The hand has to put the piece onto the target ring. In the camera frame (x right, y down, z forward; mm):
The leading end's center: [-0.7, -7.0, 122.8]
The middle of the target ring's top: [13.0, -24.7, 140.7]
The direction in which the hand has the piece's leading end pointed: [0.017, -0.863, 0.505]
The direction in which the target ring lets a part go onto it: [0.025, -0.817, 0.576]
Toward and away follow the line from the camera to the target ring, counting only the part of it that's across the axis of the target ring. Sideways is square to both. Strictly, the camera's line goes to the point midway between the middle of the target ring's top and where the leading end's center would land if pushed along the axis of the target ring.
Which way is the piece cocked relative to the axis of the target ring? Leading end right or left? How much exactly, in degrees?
0°
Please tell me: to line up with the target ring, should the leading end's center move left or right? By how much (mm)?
13 mm right
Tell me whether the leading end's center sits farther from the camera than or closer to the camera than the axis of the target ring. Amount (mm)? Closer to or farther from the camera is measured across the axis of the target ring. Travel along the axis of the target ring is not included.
5 mm closer
